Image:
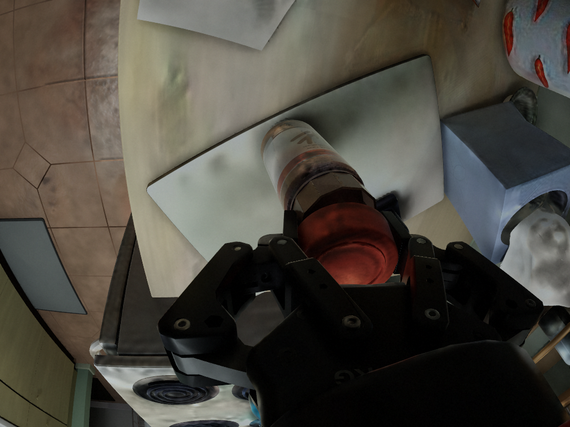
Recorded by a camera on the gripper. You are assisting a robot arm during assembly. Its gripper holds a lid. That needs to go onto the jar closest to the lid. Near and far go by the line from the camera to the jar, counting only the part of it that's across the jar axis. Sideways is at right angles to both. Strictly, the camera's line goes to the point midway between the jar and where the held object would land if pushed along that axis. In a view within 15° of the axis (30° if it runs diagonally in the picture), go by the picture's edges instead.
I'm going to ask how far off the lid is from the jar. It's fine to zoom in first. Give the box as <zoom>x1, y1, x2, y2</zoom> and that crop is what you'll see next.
<zoom>240, 130, 420, 310</zoom>
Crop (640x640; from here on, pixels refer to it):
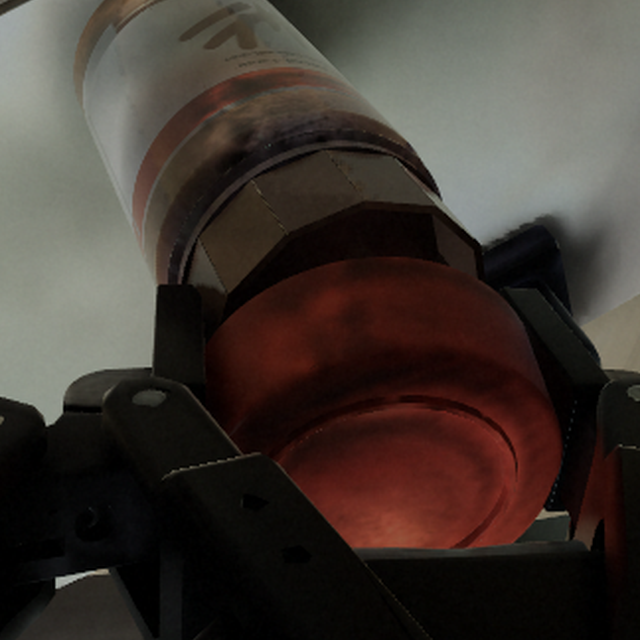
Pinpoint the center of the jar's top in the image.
x=355, y=331
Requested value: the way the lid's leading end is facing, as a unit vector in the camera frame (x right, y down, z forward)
[0.00, -0.60, 0.80]
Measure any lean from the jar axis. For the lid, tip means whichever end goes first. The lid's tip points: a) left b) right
b
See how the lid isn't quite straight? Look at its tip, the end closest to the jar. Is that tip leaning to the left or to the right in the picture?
Right
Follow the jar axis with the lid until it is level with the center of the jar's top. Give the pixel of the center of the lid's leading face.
x=339, y=361
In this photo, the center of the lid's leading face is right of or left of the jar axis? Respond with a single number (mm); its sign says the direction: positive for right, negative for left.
-4.8
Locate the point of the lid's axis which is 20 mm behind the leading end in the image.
x=383, y=496
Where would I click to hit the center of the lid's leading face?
x=362, y=401
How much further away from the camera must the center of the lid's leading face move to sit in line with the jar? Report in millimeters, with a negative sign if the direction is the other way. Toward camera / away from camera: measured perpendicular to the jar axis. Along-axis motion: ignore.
-3.8
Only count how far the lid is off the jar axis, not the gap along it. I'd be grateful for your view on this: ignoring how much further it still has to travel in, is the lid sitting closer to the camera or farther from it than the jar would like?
farther
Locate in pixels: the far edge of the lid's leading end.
x=420, y=500
